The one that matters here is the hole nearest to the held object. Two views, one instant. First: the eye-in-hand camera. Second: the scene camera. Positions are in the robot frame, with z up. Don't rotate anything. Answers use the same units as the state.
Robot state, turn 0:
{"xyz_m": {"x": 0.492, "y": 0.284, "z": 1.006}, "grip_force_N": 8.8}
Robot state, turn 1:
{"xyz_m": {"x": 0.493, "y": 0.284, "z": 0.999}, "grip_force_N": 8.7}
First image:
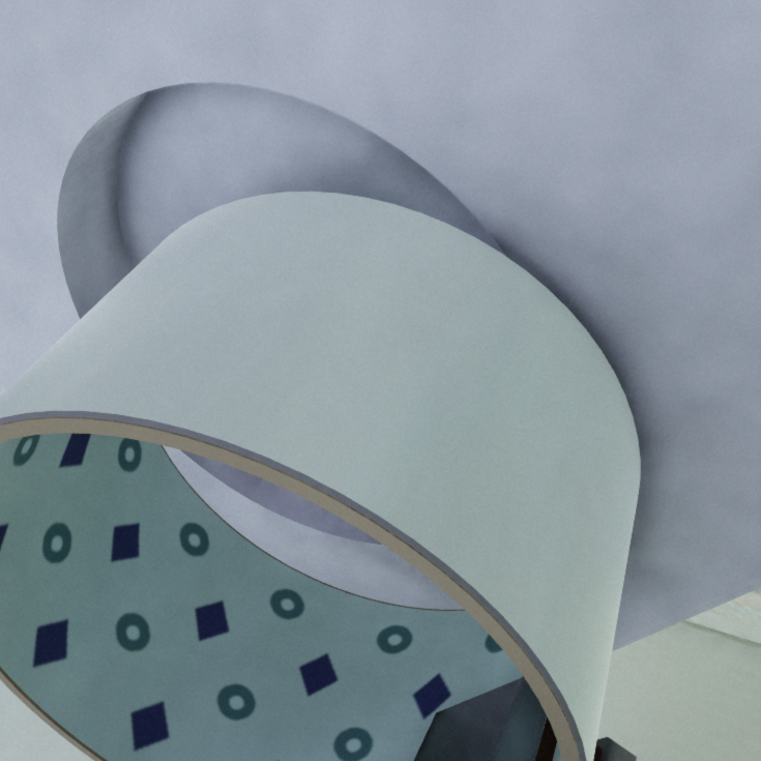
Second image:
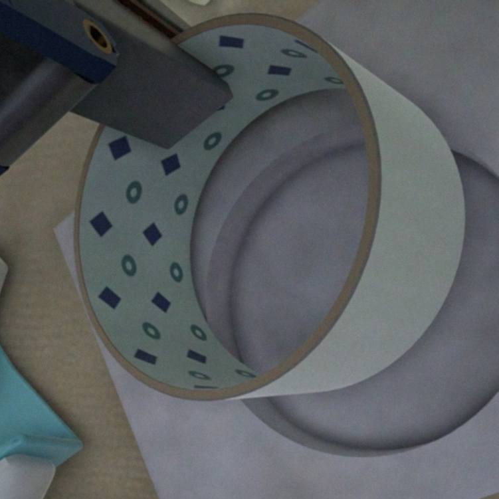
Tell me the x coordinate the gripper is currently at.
0.493 m
